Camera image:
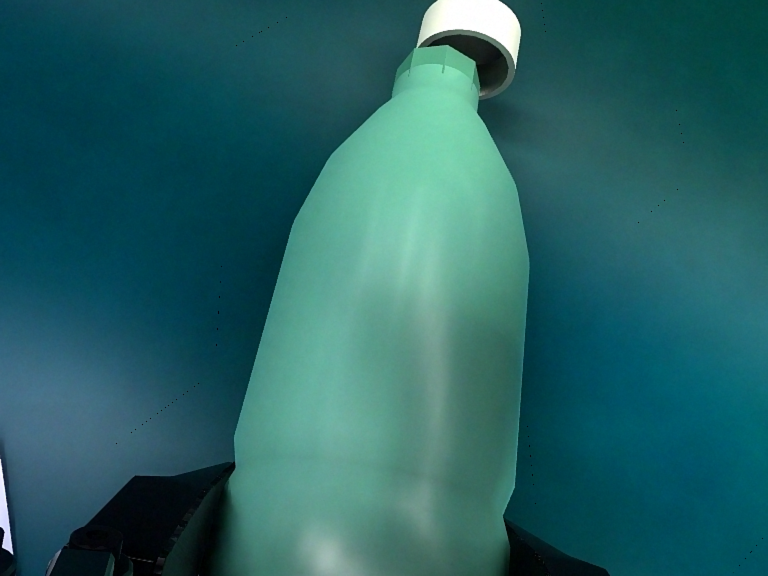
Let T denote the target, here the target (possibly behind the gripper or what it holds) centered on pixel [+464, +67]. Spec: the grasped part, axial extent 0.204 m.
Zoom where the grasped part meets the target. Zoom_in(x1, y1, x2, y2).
zoom_in(170, 0, 640, 470)
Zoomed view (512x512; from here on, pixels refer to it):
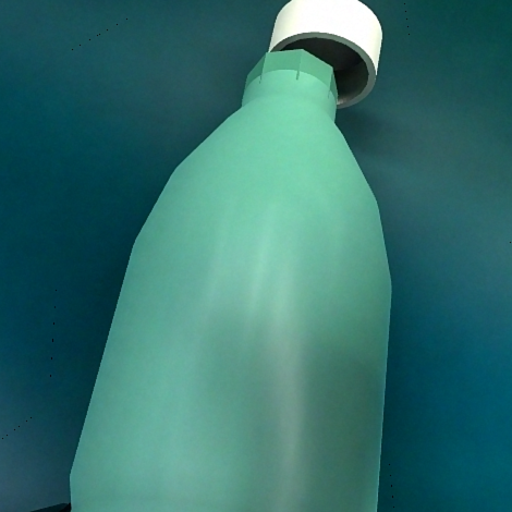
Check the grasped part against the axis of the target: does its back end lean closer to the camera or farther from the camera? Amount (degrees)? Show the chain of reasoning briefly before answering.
Leading end at [292, 84]
50 mm back along its center line: [267, 233]
If it were straight, that would be at [259, 244]
The difference has a component of 11.0 px closer to the camera
At about 1.94 px/mm, that's 11.0 / 1.94 = 5.7 mm
Its back end leans asin(5.7 / 50) = 7° that way, so its leading end points farther from the camera
Answer: 7 deg closer
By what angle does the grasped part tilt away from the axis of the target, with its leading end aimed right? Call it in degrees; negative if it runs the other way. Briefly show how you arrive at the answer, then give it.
Leading end at [292, 84]
50 mm back along its center line: [267, 233]
If it were straight, that would be at [259, 244]
The difference has a component of 6.1 px right
At about 4.1 px/mm, that's 6.1 / 4.1 = 1.5 mm
Its back end leans asin(1.5 / 50) = 2° that way, so its leading end points left
Answer: -2
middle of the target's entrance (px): [320, 73]
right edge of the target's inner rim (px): [368, 82]
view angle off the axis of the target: 49 deg
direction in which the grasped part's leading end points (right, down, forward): [0.16, -0.86, 0.48]
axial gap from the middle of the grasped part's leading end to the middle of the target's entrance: 5.5 mm
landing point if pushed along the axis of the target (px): [296, 69]
